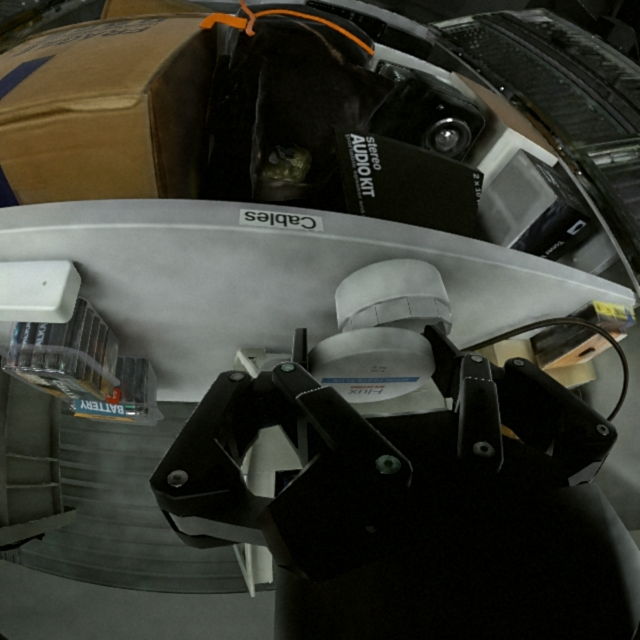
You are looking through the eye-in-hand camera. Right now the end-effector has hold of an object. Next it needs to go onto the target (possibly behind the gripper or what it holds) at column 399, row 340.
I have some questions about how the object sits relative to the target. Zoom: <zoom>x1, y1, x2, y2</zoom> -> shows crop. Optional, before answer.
<zoom>200, 170, 500, 470</zoom>
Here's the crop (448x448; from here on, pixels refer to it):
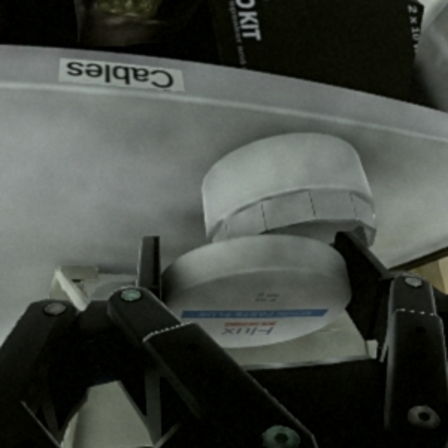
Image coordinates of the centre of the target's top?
(298, 254)
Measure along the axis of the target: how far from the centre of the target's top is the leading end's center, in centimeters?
0.8 cm
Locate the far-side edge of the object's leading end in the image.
(261, 316)
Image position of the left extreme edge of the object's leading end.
(160, 296)
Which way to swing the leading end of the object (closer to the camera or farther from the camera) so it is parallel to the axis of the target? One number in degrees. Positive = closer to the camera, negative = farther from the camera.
9
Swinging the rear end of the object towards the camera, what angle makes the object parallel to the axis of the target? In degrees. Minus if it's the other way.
-9
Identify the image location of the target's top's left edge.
(218, 269)
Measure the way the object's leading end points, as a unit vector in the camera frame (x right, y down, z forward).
[-0.04, -0.83, 0.55]
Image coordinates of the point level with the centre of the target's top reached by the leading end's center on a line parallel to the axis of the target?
(248, 260)
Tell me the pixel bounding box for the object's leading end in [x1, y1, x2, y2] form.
[156, 231, 344, 318]
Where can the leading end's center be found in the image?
(251, 282)
